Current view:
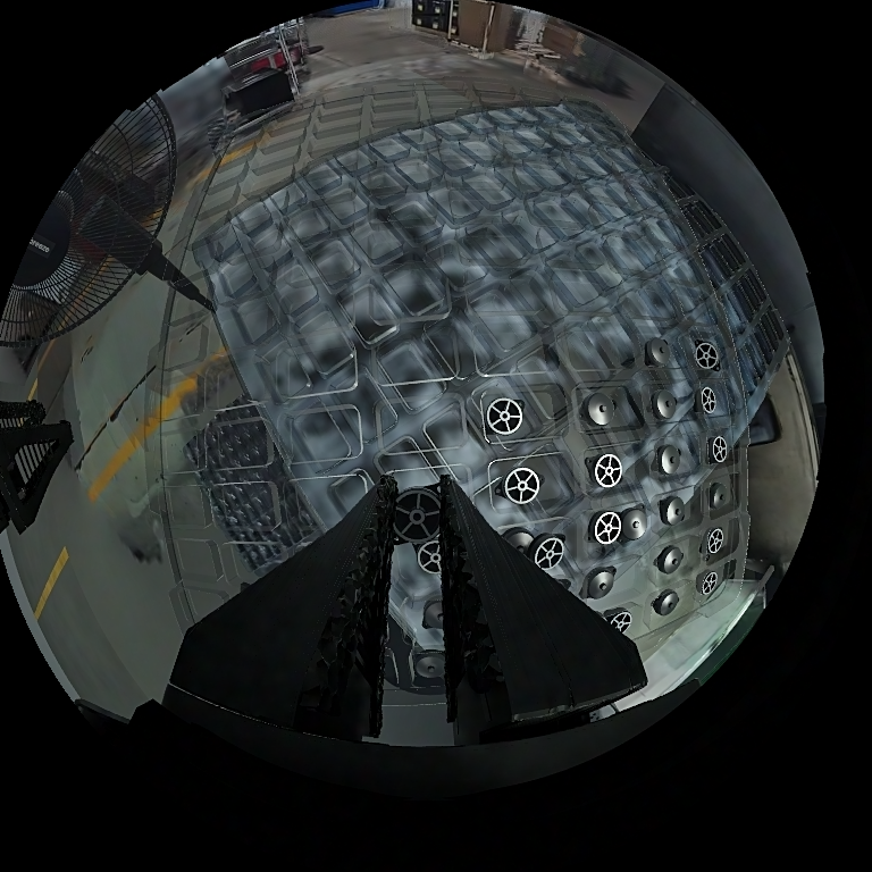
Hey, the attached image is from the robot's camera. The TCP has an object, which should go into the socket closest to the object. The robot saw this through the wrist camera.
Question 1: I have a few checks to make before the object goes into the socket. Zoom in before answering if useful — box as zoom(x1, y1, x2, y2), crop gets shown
zoom(300, 380, 510, 590)
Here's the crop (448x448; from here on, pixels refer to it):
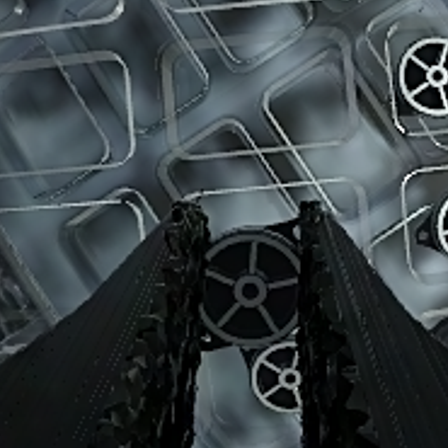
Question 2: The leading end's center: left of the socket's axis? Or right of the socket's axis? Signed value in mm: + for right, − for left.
-4
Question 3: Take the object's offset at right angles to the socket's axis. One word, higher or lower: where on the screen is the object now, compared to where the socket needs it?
lower
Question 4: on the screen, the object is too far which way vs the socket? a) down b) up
a
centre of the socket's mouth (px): (274, 246)
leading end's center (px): (251, 283)
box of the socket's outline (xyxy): [170, 174, 377, 314]
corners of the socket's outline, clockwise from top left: (170, 193), (366, 174), (377, 295), (185, 314)
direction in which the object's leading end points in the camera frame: [-0.02, 0.08, 1.00]
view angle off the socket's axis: 8°
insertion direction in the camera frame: [-0.02, 0.05, 1.00]
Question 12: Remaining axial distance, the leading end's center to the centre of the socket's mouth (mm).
Hard to tell from nearly end-on: about 28 to 43 mm. A side view would help.
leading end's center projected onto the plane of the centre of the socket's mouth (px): (258, 251)
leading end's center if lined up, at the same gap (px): (274, 276)
